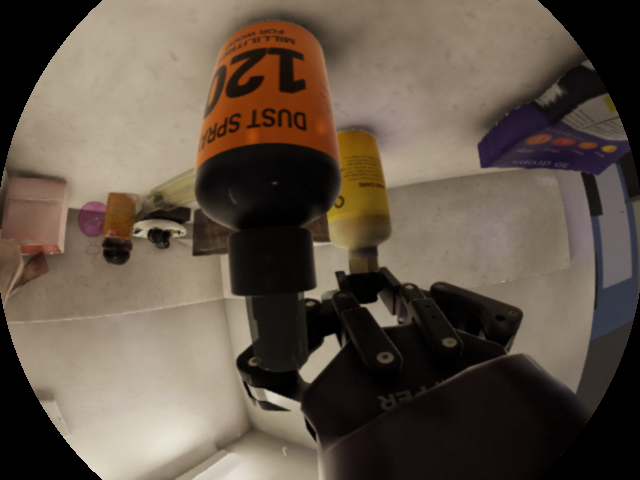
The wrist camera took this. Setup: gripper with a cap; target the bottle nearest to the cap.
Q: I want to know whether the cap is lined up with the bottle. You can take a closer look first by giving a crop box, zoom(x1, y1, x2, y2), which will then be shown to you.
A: zoom(310, 250, 410, 350)
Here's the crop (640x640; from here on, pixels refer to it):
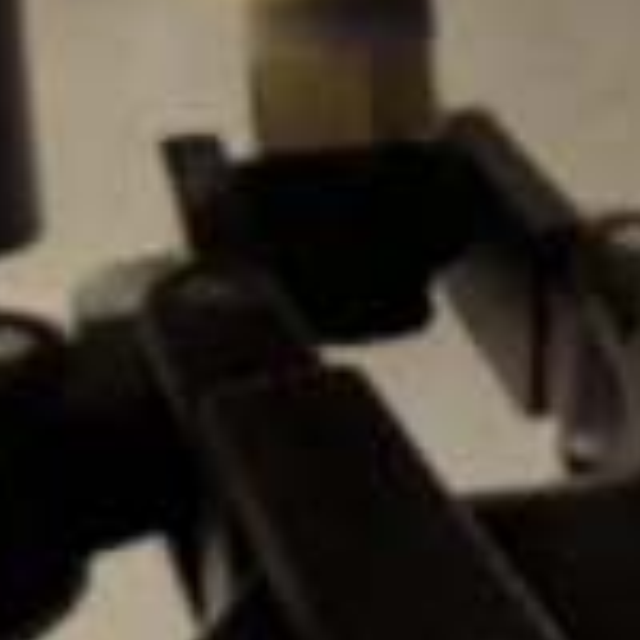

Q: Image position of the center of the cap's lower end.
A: (336, 151)

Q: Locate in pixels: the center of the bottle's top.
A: (350, 141)

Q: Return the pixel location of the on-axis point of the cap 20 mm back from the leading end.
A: (351, 326)

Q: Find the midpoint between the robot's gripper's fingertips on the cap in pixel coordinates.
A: (319, 197)

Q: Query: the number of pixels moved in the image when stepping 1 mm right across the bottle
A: 8.8

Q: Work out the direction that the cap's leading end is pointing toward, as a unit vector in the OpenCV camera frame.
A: [-0.09, -0.99, 0.11]

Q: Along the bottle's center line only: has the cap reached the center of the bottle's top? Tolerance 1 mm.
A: Yes

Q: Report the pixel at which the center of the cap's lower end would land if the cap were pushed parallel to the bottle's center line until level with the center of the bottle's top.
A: (336, 144)

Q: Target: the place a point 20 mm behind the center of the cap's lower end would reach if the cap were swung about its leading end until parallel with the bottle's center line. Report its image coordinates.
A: (352, 325)

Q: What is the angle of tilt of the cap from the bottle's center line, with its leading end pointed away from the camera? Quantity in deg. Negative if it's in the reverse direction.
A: +1
